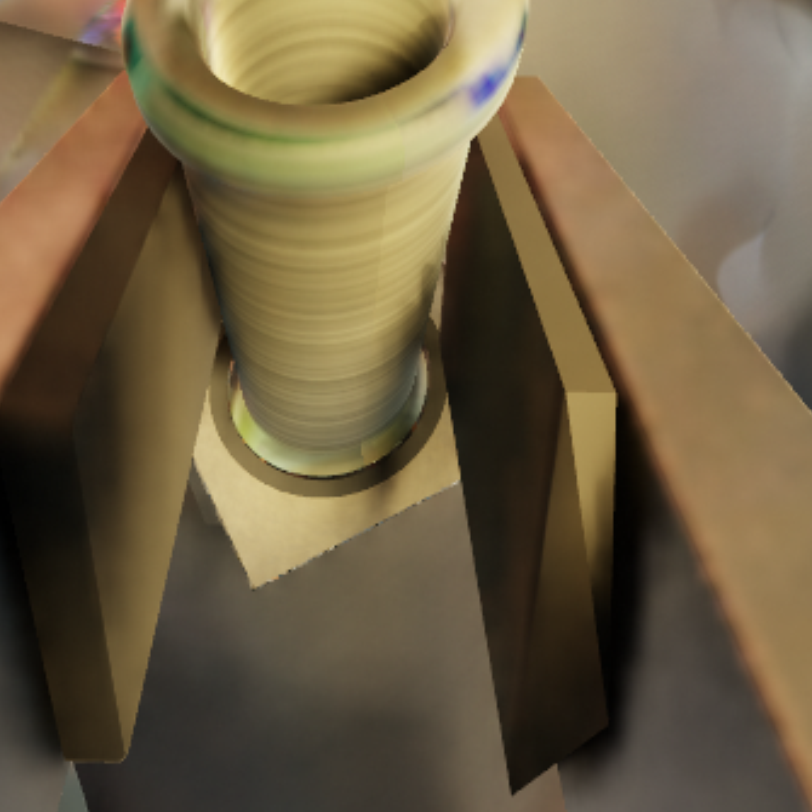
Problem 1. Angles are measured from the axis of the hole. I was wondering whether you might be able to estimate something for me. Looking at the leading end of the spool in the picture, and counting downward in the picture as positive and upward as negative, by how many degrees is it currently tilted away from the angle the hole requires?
+18°
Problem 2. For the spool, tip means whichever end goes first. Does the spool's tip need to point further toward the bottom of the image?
No
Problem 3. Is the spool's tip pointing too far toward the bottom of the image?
Yes
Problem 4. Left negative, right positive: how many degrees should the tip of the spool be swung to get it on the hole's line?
-5°
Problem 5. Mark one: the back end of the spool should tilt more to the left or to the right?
right
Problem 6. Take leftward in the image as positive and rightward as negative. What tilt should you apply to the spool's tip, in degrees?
5°
